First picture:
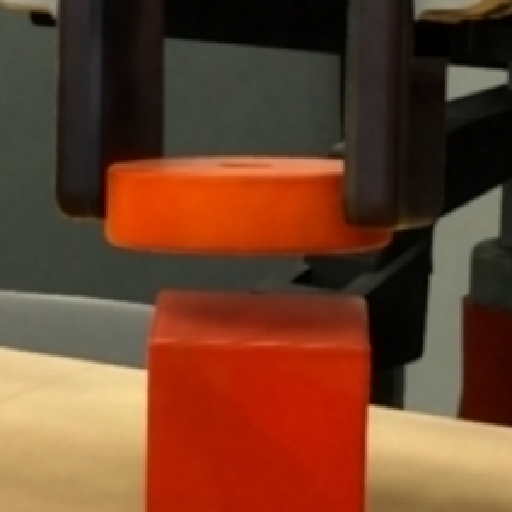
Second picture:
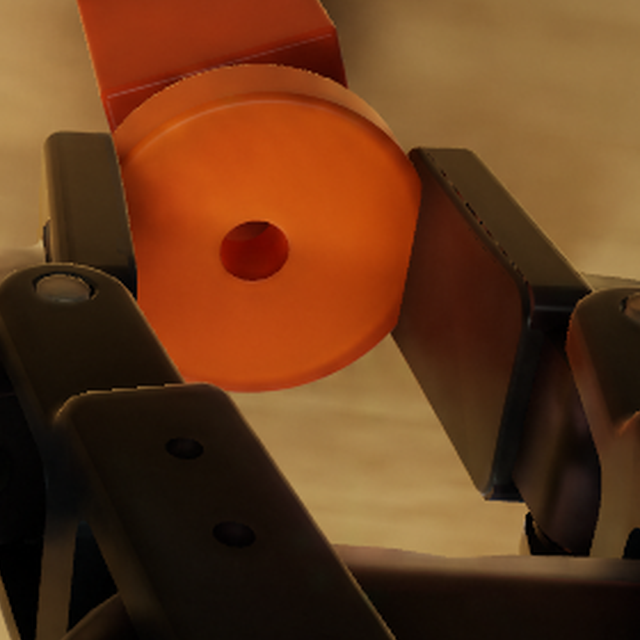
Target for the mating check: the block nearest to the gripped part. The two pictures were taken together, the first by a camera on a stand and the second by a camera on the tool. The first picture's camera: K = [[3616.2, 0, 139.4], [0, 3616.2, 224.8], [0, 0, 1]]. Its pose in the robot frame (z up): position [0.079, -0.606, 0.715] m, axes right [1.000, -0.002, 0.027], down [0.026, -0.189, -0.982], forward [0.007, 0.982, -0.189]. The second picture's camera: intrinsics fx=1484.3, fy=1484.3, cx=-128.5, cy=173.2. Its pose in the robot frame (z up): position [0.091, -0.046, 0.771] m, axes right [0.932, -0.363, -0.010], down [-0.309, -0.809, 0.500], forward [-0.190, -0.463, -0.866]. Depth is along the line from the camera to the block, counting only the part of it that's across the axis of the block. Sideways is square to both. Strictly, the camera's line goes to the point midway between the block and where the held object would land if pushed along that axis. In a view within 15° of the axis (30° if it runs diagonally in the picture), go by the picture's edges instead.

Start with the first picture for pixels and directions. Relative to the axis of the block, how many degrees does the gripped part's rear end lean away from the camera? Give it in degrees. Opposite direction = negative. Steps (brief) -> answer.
If it were straight, the gripped part would be seen about 79° from end-on
It's seen about 85° from end-on
Its rear end leans 85 - 79 = 6° further from the camera, so its leading end points nearer to the camera
Answer: 6

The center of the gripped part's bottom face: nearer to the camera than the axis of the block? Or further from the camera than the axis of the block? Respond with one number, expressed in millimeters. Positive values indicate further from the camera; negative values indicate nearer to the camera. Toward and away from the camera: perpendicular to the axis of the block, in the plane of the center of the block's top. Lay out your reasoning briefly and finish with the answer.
The first picture: leading end at (248, 242), block at (260, 315)
The second picture: leading end at (244, 212), block at (246, 178)
Let g be the gap along the axis, d the offset away from the first picture's camera, and s the offset to the right in the first picture
s ≈ -1.9 mm
In the first picture it looks 9.4 mm out along the axis: 0.98 g + 0.21 d = 9.4
In the second picture it looks 3.6 mm out along the axis: 0.54 g - 0.83 d + 0.1 s = 3.6
Solving: g = 9.3 mm, d = 1.5 mm
Answer: 1.5

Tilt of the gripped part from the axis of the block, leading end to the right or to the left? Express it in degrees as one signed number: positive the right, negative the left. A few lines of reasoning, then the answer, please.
Leading end at (248, 242)
10 mm back along its center line: (249, 166)
If it were straight, that would be at (251, 167)
The difference has a component of 2.0 px to the left
At about 7.72 px/mm, that's 2.0 / 7.72 = 0.3 mm
Its rear end leans asin(0.3 / 10) = 2° that way, so its leading end points to the right
Answer: 2

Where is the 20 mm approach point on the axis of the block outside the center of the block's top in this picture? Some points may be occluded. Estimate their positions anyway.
(265, 164)

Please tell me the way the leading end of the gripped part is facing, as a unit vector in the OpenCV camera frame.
[-0.01, 1.00, 0.08]

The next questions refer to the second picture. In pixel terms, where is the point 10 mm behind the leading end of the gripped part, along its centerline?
(258, 252)

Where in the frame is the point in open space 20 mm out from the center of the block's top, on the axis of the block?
(284, 270)

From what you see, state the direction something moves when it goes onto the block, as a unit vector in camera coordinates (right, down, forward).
[0.01, -0.50, 0.87]

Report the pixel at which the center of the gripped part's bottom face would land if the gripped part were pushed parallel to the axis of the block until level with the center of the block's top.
(228, 172)

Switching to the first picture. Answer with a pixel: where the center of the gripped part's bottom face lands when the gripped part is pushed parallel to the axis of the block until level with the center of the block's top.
(246, 312)

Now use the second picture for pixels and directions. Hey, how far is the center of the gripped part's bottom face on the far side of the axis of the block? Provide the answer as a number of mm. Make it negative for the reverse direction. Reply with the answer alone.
-1.7
